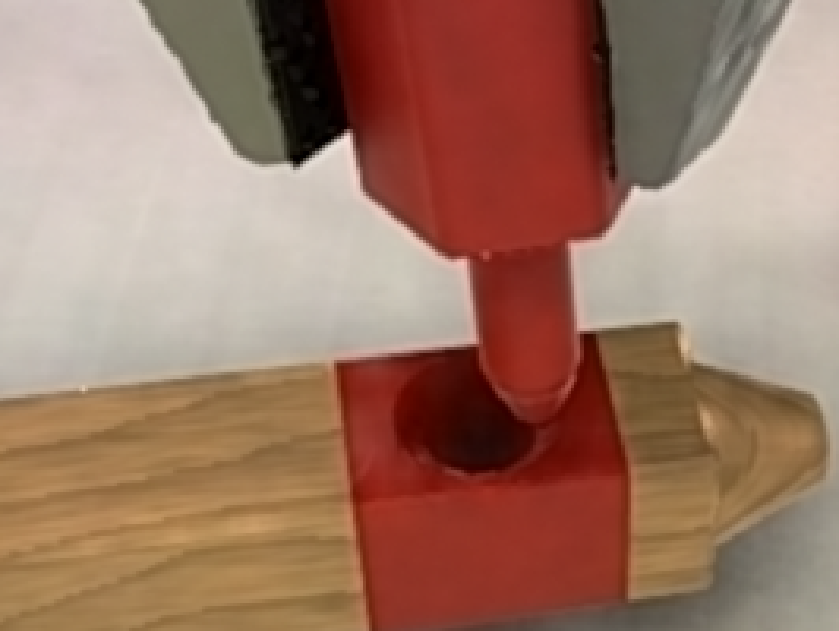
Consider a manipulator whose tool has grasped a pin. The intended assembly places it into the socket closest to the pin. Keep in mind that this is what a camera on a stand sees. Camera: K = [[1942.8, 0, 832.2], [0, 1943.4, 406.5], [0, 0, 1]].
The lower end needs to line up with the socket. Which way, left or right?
Left
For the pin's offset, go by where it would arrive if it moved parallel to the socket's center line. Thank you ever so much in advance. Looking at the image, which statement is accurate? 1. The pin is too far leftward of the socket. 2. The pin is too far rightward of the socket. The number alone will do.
2
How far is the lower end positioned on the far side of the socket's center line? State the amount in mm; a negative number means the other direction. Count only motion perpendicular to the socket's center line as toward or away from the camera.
-3.0
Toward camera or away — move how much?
3.0 mm away from the camera.
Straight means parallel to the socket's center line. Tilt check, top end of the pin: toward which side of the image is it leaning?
Left
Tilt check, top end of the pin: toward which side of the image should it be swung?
Right
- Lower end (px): (536, 409)
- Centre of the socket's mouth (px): (479, 412)
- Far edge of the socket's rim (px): (477, 357)
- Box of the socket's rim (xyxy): [400, 358, 557, 469]
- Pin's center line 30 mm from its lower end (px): (496, 74)
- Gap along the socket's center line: 3.3 mm
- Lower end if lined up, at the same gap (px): (477, 382)
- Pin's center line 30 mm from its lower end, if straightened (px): (526, 77)
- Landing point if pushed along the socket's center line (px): (537, 439)
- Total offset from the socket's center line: 5.1 mm
